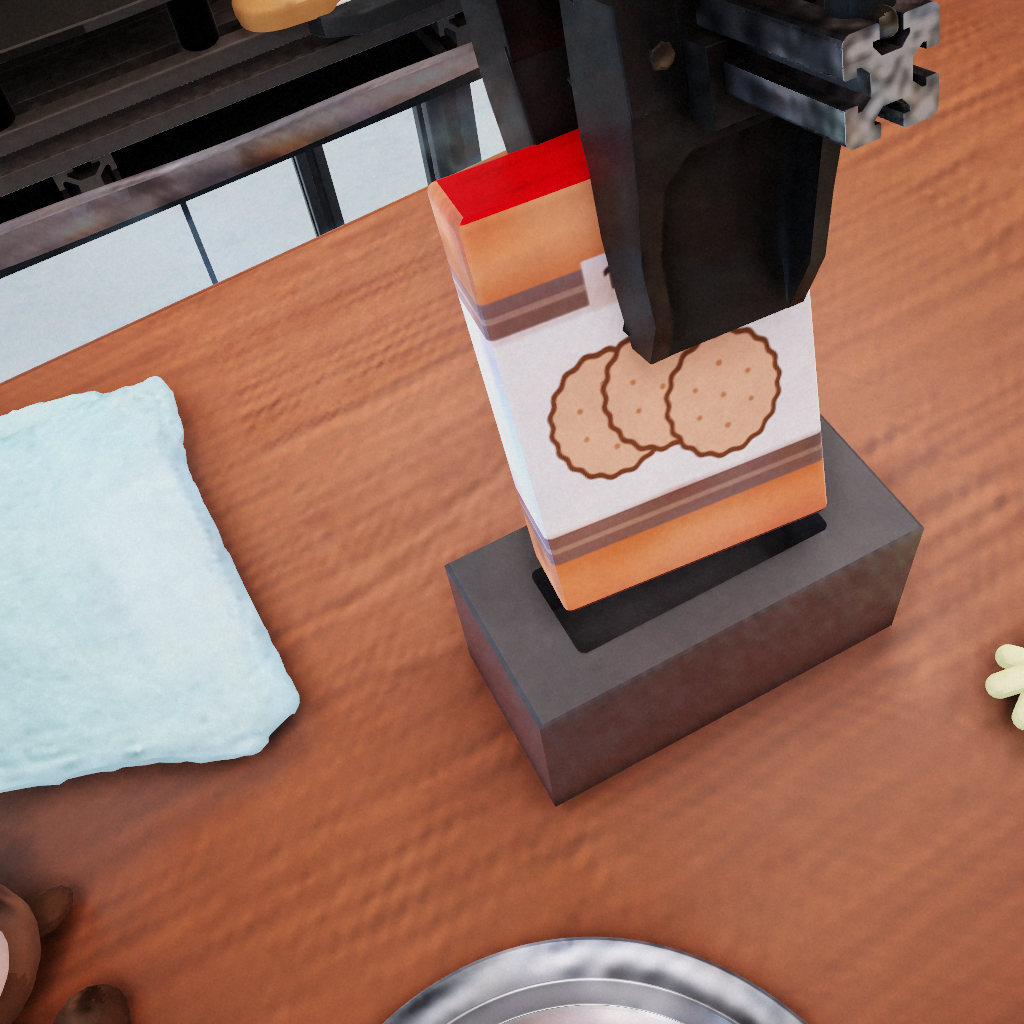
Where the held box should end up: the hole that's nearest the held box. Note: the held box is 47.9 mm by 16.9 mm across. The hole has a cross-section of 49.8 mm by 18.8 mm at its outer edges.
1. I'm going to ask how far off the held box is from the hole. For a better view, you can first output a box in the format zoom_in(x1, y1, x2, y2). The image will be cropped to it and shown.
zoom_in(340, 200, 920, 780)
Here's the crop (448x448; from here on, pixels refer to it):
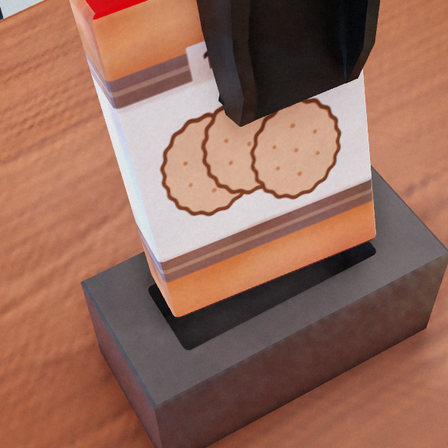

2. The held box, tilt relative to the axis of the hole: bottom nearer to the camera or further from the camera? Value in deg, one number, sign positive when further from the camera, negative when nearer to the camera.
-14.2

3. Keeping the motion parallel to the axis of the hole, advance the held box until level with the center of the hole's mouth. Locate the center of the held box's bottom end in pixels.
[262, 268]

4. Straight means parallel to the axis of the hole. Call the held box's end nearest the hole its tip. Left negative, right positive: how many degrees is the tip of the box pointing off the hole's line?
9.0°

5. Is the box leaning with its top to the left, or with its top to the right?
Top to the left

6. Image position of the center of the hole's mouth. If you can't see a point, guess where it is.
[261, 270]

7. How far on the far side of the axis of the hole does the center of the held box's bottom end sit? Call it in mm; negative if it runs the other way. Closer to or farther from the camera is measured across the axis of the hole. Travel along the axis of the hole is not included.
0.5

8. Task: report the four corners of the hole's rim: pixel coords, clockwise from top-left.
[145, 288], [330, 196], [378, 252], [186, 352]

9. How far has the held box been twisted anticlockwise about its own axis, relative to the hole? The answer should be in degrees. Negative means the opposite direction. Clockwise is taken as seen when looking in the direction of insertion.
-6.7

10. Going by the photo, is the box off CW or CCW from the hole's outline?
It's off 6.7° CW.

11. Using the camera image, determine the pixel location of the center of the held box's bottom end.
[262, 258]

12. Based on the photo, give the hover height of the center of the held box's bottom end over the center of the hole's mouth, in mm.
4.1

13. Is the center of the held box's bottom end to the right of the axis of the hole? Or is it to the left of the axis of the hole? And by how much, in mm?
0.0 mm

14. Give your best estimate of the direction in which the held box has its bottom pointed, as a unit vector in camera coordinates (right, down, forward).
[0.23, 0.74, 0.63]

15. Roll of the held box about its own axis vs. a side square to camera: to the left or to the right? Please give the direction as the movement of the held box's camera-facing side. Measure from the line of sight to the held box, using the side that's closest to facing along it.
right

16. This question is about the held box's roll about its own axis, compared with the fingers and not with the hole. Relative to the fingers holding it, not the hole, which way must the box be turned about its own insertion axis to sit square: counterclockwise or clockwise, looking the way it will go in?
Counterclockwise
